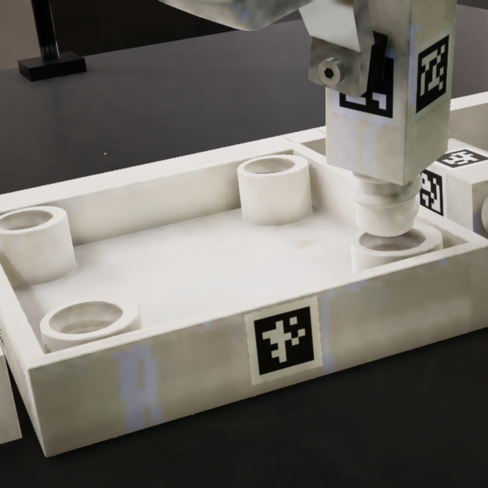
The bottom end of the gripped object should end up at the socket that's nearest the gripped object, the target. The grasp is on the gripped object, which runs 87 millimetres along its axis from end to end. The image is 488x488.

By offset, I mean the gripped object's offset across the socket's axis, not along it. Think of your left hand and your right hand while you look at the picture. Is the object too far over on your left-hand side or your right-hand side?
It's too far over on the left-hand side.
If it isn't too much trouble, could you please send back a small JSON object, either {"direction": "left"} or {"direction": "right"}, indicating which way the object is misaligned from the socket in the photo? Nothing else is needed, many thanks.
{"direction": "left"}
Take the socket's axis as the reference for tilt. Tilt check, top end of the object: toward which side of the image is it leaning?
Right
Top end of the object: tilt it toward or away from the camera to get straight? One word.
away
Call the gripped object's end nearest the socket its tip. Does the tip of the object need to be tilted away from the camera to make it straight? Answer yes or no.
no
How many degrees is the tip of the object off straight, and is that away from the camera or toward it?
10°, away from the camera
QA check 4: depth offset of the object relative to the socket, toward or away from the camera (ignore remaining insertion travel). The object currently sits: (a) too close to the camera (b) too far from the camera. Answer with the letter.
a
